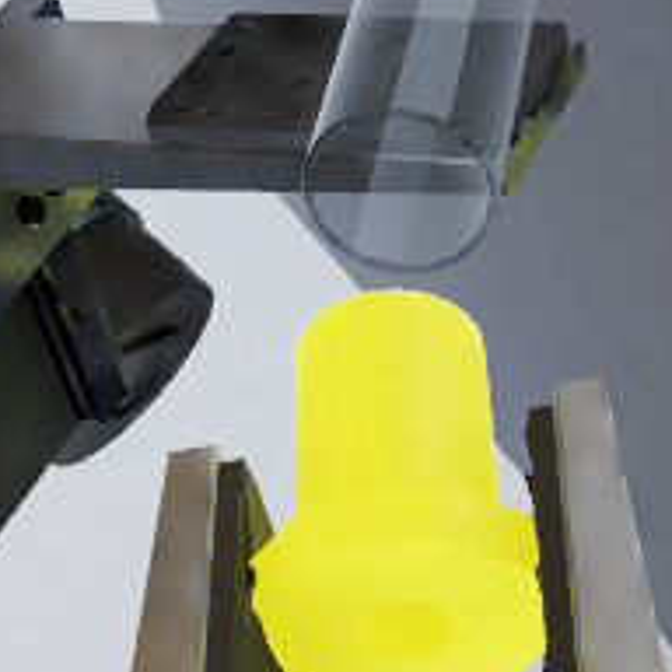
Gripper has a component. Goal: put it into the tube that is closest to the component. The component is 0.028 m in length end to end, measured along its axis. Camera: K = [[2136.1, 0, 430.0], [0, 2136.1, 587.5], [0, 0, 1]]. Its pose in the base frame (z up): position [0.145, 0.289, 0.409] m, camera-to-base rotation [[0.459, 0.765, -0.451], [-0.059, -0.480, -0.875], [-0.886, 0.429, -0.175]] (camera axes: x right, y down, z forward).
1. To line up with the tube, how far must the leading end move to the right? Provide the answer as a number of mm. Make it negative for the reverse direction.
-2
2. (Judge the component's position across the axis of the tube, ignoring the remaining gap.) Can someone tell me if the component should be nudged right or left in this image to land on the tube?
It should be nudged left.
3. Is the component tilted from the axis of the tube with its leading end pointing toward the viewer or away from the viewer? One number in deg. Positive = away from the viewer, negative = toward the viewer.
-7.5
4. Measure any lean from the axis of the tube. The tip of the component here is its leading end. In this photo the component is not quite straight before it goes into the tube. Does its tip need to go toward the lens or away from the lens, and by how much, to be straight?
Away from the lens, 7.5°
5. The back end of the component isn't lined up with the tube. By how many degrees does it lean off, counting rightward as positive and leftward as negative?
+12.6°
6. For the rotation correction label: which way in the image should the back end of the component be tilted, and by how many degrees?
Left, 12.6°
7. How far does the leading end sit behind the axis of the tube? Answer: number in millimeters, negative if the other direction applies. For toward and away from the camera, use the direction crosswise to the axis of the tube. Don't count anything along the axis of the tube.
-4
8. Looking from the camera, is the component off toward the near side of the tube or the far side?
Near side
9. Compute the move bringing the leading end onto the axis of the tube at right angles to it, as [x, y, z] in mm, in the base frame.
[-1.1, -3.1, 3.2]
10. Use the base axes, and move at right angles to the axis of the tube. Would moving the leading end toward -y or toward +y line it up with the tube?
-y
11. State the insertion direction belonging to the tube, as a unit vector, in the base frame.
[-0.79, -0.27, -0.55]
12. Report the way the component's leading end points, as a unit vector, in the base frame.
[-0.91, -0.10, -0.40]
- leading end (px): (389, 351)
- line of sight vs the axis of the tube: 36.3°
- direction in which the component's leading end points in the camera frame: [-0.06, -0.82, 0.57]
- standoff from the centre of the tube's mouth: 27 mm
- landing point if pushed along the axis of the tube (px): (432, 169)
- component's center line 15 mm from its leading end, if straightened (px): (361, 469)
